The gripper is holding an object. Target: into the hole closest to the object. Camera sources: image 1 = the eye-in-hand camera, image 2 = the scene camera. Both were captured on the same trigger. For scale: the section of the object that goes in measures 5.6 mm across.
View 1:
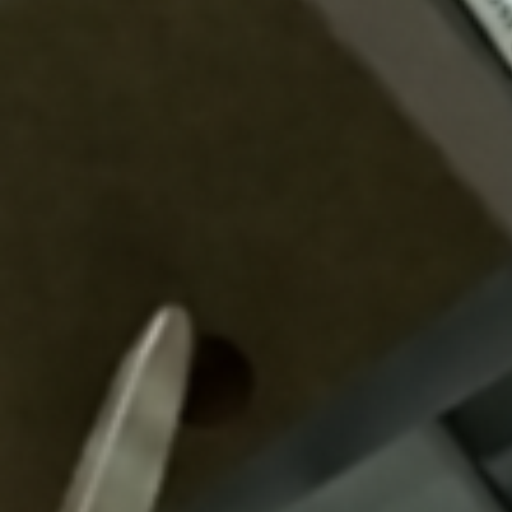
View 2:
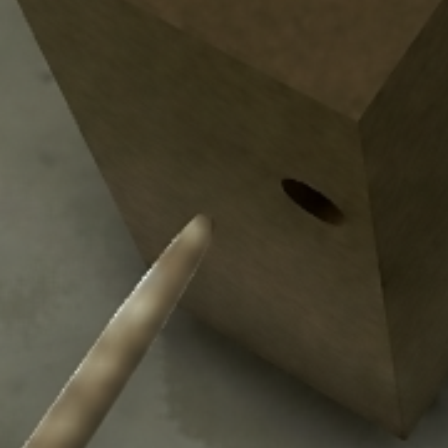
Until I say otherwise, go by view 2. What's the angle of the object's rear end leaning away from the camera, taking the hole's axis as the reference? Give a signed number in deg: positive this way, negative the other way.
-1
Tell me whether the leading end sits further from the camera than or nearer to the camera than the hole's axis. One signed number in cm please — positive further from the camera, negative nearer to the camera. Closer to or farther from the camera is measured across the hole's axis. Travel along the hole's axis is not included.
-0.19
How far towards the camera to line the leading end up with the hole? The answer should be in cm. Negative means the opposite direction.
-0.19
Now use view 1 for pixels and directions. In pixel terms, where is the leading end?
[173, 317]
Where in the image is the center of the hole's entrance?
[204, 381]
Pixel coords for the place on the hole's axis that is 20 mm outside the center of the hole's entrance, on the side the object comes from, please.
[172, 467]
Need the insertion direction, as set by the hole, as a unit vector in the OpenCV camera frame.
[0.20, -0.34, 0.92]
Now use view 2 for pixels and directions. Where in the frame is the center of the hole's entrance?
[313, 202]
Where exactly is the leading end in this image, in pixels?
[209, 216]
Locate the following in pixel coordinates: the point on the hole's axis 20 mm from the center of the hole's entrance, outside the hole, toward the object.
[213, 348]
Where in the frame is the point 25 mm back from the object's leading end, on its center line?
[83, 404]
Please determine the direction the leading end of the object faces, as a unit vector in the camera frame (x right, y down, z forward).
[0.55, -0.82, 0.18]
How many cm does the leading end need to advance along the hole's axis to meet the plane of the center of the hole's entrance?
0.86 cm
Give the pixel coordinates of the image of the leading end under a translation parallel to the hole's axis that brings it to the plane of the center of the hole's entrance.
[253, 154]
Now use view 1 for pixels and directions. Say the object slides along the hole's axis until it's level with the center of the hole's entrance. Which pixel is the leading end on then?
[187, 286]
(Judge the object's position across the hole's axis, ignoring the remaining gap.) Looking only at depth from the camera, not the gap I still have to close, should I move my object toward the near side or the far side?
Toward the far side.
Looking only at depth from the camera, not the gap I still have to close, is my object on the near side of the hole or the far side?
It's on the near side.
